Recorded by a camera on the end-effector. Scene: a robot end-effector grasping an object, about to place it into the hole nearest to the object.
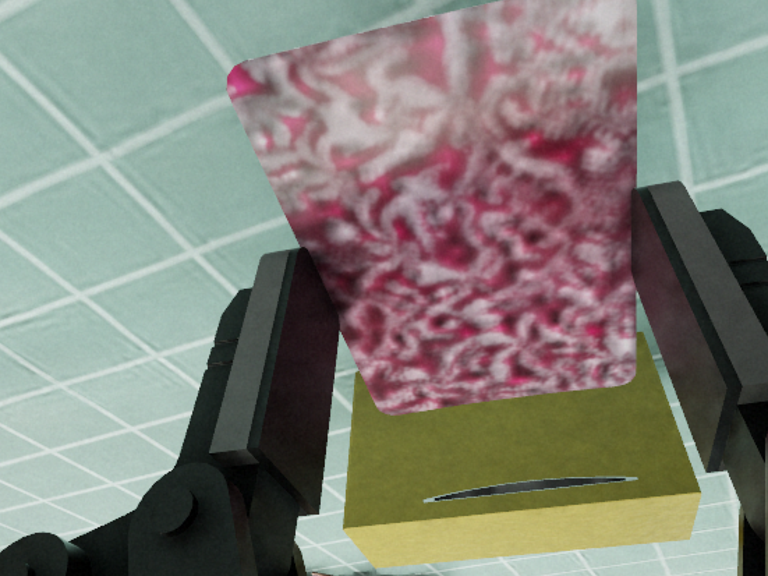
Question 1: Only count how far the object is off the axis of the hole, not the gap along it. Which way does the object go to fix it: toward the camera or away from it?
Away from the camera, 8 mm.
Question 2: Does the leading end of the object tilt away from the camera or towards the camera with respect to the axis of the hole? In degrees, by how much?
Towards, 4°
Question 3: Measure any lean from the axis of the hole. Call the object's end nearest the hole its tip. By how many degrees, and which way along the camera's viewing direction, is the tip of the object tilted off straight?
4° toward the camera
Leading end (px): (504, 399)
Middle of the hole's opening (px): (527, 486)
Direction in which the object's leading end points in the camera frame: [0.22, 0.76, 0.61]
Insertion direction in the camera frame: [0.22, 0.71, 0.67]
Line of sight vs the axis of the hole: 23°
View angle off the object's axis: 34°
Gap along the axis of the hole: 65 mm
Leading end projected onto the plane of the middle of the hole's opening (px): (531, 512)
